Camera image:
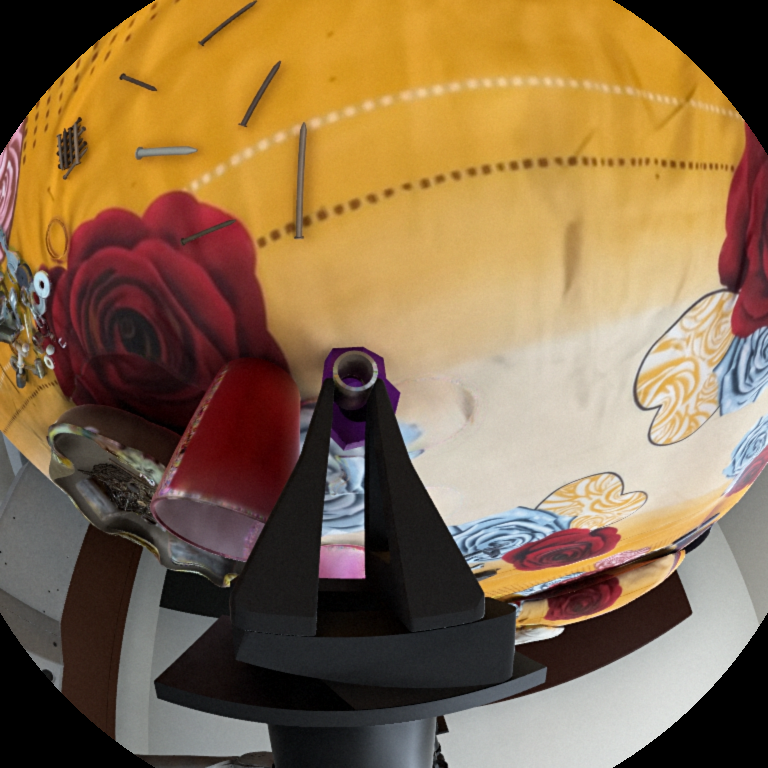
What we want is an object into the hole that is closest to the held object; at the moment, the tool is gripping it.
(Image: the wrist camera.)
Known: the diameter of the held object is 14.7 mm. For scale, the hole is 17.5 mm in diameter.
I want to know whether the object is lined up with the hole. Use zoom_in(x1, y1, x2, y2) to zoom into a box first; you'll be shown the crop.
zoom_in(300, 330, 410, 440)
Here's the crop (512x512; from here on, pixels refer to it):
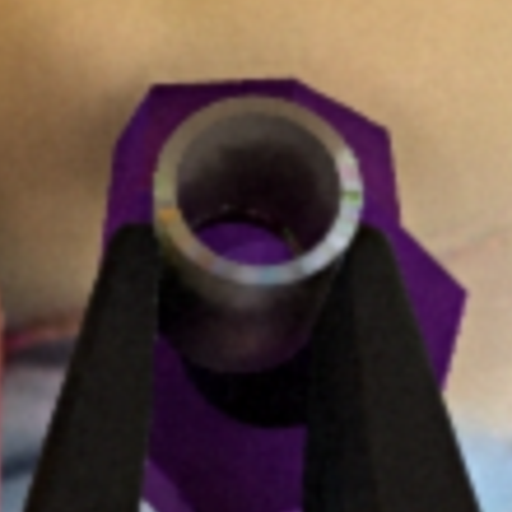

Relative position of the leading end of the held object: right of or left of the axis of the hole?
left

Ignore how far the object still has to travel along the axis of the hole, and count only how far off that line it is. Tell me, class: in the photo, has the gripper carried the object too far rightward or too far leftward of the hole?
It has carried it too far leftward.

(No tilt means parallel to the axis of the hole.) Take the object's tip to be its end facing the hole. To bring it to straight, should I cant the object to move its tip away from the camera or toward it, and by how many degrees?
Tip away from the camera, 4°

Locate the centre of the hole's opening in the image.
(274,333)

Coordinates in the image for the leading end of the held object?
(235,289)

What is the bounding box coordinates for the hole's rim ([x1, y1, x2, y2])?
[176, 241, 370, 429]

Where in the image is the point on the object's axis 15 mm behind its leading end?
(252,216)

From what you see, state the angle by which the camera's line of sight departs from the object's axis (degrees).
22°

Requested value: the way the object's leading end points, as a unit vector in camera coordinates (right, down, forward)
[-0.18, 0.38, 0.91]

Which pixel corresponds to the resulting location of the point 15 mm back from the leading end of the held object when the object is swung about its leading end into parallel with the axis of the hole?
(249,230)

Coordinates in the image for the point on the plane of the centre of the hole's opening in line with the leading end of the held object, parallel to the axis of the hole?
(227,323)
